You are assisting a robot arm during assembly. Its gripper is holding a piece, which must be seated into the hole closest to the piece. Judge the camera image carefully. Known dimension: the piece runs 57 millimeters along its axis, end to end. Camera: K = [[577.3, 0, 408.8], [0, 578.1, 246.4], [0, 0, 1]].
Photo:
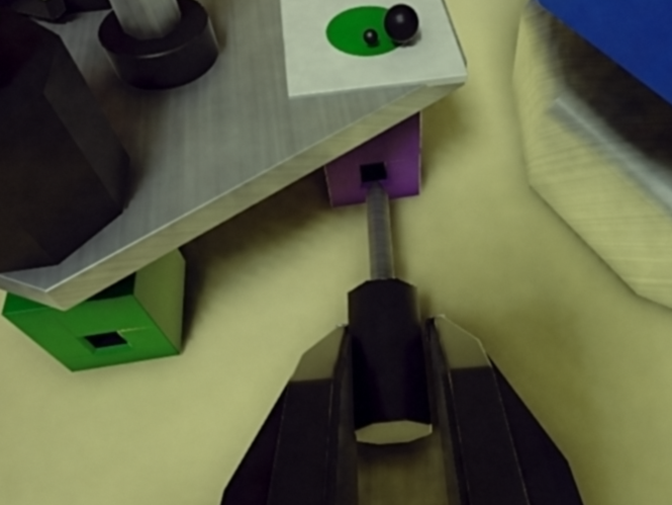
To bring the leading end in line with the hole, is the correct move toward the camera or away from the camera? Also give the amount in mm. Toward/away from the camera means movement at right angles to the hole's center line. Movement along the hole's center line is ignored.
Away, 0.2 mm

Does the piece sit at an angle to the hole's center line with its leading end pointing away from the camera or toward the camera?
Toward

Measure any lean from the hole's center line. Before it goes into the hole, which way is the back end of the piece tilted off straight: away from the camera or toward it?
The back end is tilted 2° away from the camera.

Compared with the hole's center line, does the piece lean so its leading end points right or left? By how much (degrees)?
Right, 5 deg

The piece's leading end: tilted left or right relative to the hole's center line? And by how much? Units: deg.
Right, 5 deg

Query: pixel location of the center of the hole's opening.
x=374, y=174

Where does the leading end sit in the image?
x=375, y=182

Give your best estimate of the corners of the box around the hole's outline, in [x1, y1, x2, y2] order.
[359, 162, 387, 185]

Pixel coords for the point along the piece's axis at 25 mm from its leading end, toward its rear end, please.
x=381, y=276

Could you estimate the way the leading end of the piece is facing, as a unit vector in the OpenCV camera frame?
[-0.08, -0.84, 0.54]

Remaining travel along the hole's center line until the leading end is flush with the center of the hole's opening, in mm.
2.9 mm

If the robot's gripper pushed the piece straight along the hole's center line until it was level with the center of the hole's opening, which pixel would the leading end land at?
x=374, y=173
